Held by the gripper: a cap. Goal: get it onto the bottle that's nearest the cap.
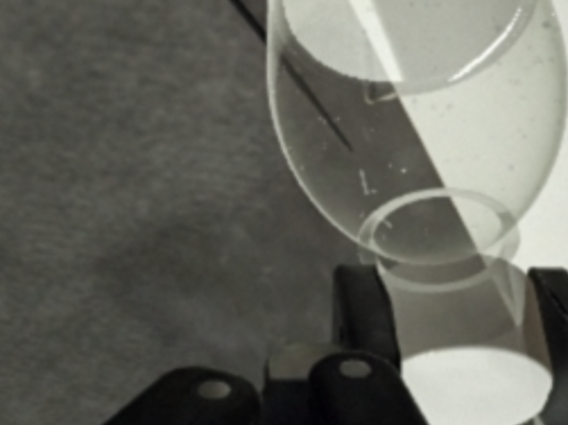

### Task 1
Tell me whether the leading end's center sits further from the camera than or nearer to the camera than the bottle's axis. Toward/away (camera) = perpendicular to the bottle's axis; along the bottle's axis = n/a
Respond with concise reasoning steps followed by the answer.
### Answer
Leading end at (448, 303), bottle at (438, 248)
Gap along the axis ≈ 26.9 mm
Pushed straight on, it lands at (431, 186)
Its miss has a component of 61.8 px nearer to the camera
Scale that way ≈ 3.15 px/mm
Offset = 61.8 / 3.15 = 19.6 mm
Answer: nearer
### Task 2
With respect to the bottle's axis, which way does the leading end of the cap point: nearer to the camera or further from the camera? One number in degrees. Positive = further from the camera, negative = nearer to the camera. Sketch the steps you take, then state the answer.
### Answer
If it were straight, the cap would be seen about 56° from end-on
It's seen about 57° from end-on
Its tail end leans 57 - 56 = 1° further from the camera, so its leading end points nearer to the camera
Answer: -1
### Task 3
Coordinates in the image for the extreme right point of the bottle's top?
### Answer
(521, 238)
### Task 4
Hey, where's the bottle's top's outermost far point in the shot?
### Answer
(445, 293)
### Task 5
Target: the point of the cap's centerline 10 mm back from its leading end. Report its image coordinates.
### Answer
(455, 354)
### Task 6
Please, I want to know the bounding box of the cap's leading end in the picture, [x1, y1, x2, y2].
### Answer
[363, 252, 536, 348]
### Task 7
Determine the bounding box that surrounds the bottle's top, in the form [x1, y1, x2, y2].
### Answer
[358, 195, 520, 294]
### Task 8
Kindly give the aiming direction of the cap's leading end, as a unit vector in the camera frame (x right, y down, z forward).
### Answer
[0.03, -0.71, 0.70]
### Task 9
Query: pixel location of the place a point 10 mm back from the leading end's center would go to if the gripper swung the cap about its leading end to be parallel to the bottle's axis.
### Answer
(455, 353)
